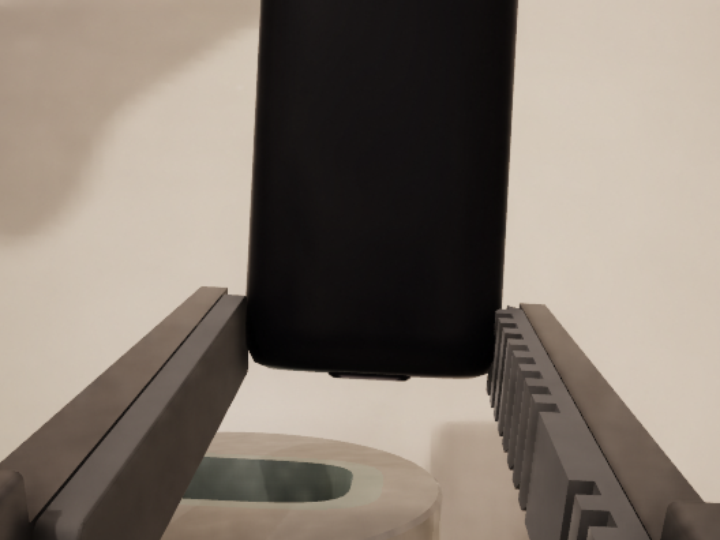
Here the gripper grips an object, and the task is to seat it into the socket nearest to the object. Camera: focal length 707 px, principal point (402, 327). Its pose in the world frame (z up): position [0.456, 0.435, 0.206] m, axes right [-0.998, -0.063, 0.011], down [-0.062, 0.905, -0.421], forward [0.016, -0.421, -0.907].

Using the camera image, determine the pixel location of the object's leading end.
(371, 376)
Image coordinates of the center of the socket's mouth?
(217, 476)
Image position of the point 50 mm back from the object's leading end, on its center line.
(389, 29)
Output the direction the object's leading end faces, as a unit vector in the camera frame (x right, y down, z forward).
[-0.05, 1.00, 0.01]
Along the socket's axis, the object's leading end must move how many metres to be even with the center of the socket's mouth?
0.016 m
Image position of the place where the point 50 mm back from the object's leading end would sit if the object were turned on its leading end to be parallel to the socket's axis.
(388, 23)
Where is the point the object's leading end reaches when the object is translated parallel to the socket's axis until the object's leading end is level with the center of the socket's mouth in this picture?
(366, 483)
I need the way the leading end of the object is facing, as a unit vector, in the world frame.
[-0.01, 0.90, -0.43]
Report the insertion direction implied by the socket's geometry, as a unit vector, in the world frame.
[-0.01, 0.89, -0.47]
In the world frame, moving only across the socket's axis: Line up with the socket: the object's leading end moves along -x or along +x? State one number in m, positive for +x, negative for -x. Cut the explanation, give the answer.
0.021
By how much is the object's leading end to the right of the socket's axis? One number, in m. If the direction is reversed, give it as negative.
0.021
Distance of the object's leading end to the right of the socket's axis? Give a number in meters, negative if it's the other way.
0.021
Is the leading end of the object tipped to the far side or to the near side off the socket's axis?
near side
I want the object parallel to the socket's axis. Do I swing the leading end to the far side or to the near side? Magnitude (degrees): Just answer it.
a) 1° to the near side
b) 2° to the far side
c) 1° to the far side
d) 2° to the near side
b
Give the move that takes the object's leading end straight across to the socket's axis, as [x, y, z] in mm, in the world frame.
[21.5, 0.6, 0.5]
